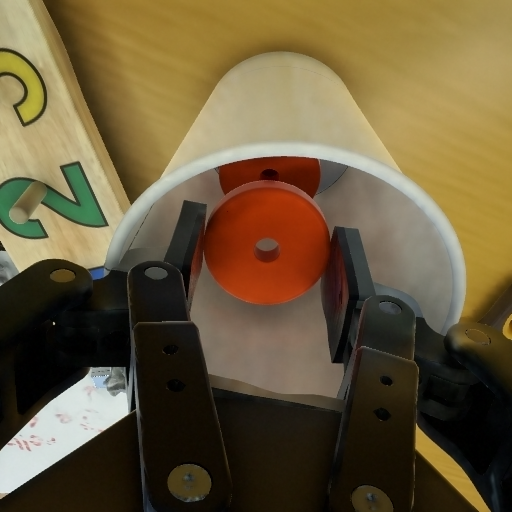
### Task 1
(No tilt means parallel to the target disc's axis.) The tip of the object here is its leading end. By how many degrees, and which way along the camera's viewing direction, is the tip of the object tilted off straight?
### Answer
12.2° away from the camera
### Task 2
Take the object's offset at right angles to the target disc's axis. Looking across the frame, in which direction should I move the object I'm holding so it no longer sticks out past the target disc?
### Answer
To the right.
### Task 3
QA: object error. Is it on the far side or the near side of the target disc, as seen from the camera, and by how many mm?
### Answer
Near side, 2.0 mm
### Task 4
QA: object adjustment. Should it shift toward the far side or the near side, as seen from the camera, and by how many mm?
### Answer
Far side, 2.0 mm
